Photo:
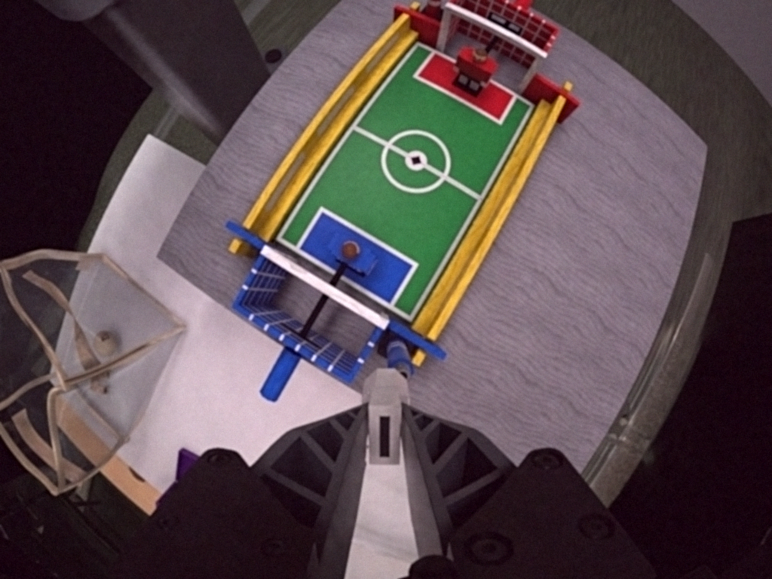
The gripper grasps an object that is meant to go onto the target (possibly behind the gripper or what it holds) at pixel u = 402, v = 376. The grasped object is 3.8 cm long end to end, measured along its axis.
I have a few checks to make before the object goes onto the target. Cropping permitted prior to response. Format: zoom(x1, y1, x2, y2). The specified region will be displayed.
zoom(340, 340, 440, 440)
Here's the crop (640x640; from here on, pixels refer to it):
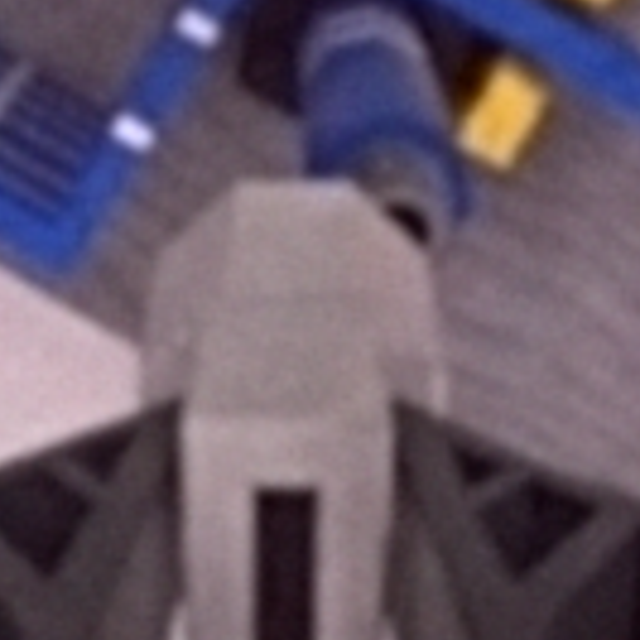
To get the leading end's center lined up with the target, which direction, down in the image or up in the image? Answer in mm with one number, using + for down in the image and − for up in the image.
-0.1
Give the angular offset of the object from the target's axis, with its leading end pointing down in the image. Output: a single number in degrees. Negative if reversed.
-8
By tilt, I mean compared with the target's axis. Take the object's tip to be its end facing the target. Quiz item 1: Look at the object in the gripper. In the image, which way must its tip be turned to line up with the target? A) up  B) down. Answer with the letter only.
B
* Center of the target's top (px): [398, 234]
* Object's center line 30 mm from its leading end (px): [287, 538]
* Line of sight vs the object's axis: 22°
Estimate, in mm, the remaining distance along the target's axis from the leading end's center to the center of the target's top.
Unclear from nearly end-on: roughly 9 to 26 mm. A side view would help.
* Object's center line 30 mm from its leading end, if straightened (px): [293, 462]
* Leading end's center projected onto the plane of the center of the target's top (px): [292, 235]
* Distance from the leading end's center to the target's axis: 7.3 mm
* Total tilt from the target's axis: 8°
